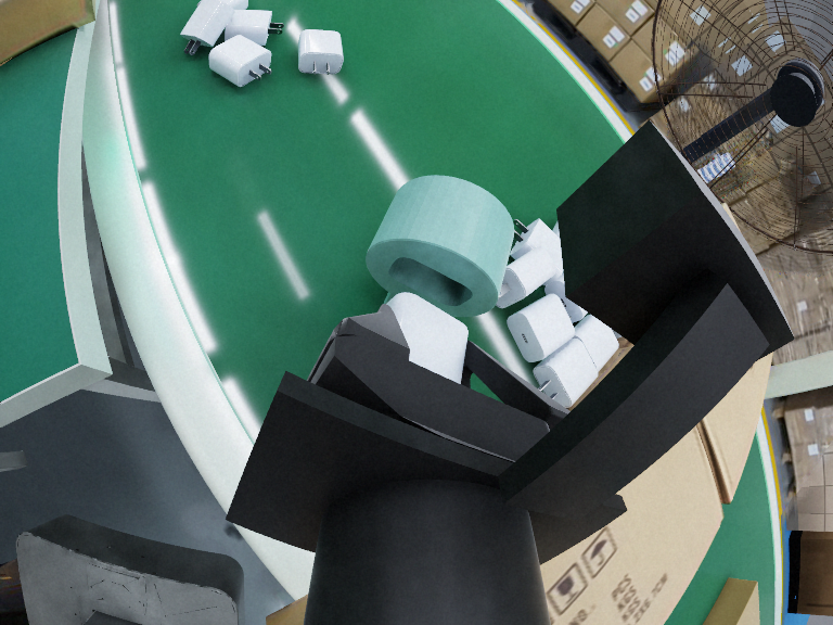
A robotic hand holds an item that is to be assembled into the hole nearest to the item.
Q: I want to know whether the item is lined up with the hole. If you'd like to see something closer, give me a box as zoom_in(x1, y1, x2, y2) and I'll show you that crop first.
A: zoom_in(330, 230, 520, 420)
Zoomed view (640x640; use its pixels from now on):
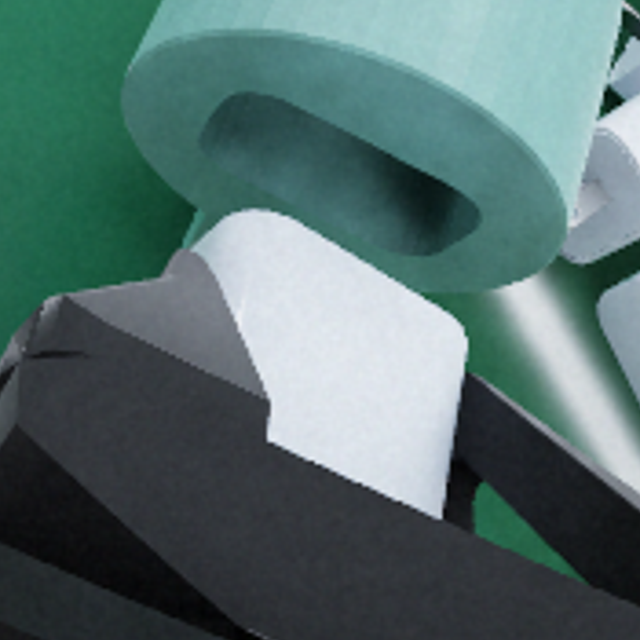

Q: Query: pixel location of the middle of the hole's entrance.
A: x=337, y=180

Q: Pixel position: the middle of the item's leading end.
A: x=321, y=307

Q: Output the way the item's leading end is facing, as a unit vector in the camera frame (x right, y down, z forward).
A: [0.20, -0.75, 0.63]

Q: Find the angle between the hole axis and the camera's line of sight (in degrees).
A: 63°

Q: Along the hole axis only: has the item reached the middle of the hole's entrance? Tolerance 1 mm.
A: No

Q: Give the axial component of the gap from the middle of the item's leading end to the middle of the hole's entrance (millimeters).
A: 22 mm

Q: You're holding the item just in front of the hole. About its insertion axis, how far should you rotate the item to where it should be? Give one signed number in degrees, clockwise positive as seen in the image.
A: -7°

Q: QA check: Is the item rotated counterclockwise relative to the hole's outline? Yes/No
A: No

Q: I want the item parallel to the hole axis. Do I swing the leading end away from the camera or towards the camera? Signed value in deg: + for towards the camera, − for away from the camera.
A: 16

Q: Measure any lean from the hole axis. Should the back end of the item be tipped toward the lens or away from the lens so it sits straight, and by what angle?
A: Away from the lens, 16°

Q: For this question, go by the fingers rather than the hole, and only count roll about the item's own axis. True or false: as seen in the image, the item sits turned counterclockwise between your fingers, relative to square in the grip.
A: False

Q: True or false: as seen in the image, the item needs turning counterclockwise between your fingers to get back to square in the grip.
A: True

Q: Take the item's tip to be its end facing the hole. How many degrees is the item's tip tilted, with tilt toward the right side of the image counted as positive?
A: -5°

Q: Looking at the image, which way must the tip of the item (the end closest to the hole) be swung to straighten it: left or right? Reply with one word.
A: right

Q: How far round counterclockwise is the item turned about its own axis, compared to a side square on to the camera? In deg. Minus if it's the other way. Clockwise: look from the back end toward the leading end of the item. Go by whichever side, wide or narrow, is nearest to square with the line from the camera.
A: -26
